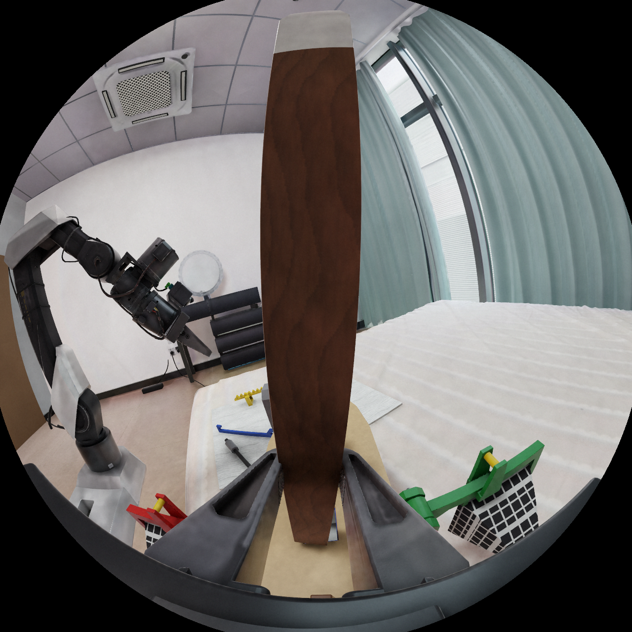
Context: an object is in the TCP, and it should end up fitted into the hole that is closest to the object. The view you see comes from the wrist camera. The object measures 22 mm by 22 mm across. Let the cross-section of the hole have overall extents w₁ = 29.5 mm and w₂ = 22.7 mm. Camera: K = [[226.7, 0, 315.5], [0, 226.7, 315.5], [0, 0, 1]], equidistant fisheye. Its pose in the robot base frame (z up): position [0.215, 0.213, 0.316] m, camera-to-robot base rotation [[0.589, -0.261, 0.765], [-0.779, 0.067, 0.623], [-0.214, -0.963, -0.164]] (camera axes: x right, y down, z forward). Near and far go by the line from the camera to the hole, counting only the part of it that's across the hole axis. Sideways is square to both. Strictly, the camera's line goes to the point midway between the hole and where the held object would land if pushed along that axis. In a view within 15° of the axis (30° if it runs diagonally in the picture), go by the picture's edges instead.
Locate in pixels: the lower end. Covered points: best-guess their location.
(312, 531)
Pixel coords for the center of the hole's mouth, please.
(320, 524)
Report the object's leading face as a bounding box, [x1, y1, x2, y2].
[294, 517, 329, 545]
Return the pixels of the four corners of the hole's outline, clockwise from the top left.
(304, 510), (335, 506), (338, 540), (303, 543)
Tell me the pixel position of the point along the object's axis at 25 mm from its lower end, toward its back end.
(312, 520)
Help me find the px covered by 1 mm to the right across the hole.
1.3
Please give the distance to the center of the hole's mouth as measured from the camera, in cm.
19.0 cm
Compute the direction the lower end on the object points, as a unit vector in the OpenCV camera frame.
[-0.01, 0.96, 0.29]
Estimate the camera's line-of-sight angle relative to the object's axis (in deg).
18.9
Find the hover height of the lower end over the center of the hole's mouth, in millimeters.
4.3
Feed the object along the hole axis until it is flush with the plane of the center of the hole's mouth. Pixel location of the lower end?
(314, 533)
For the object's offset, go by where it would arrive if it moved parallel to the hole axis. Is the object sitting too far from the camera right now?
No
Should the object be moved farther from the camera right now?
Yes
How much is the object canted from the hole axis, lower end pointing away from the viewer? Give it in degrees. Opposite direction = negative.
+11.5
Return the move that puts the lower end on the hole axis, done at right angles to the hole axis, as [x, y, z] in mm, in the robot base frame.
[8.9, 1.1, 0.0]
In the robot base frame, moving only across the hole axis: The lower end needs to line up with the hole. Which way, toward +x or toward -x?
+x
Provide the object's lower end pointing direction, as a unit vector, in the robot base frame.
[-0.04, 0.25, -0.97]
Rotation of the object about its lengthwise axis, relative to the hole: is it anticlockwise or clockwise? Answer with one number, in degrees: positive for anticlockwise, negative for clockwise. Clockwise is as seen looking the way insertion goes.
-8.4
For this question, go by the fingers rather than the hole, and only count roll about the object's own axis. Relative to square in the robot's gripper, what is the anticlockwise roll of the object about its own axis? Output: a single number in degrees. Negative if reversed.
-6.5
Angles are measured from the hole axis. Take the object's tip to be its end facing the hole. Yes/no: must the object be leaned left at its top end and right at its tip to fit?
yes
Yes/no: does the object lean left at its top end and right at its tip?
no
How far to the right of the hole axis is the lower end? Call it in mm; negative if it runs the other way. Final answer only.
-7.2
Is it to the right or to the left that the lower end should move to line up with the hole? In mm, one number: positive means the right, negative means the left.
+7.2
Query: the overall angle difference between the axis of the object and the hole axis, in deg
14.7
